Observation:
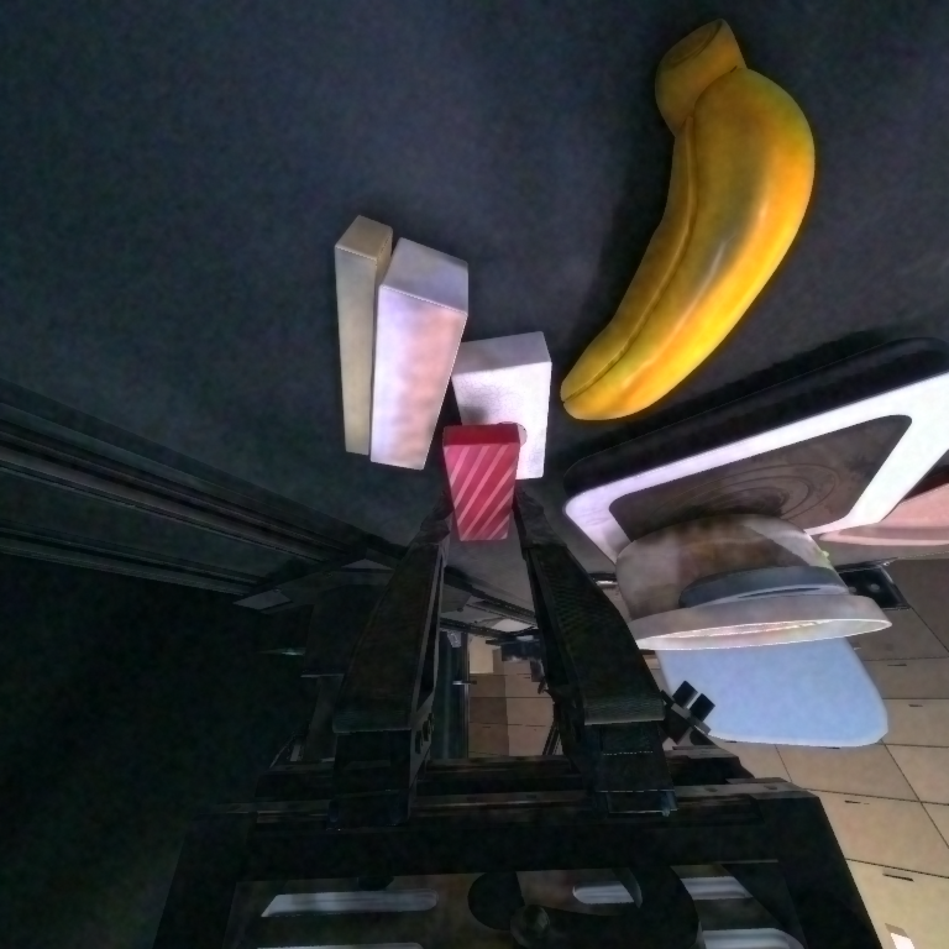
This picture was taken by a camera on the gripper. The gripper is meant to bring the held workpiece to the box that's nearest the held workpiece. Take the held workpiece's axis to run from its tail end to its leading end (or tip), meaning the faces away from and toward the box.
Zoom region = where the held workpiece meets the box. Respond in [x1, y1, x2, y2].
[430, 390, 580, 540]
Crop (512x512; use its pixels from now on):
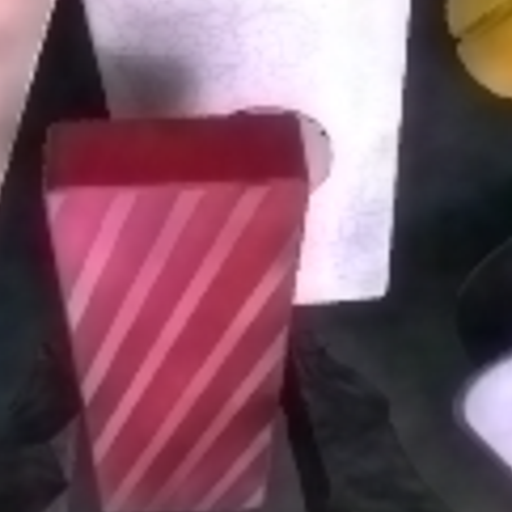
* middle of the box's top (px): (259, 165)
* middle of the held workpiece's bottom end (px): (177, 327)
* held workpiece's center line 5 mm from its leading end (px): (179, 360)
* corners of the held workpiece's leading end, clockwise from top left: (44, 119), (301, 108), (258, 454), (101, 460)
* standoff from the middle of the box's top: 17.6 mm
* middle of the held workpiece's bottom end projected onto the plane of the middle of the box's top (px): (173, 221)
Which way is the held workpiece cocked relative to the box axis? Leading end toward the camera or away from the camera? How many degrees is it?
1 degree toward
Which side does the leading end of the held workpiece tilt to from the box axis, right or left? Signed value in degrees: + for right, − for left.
-1
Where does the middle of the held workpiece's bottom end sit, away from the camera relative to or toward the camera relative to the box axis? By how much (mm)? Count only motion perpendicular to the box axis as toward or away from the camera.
9.9 mm away
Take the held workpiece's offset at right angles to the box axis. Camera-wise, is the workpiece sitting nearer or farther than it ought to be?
farther
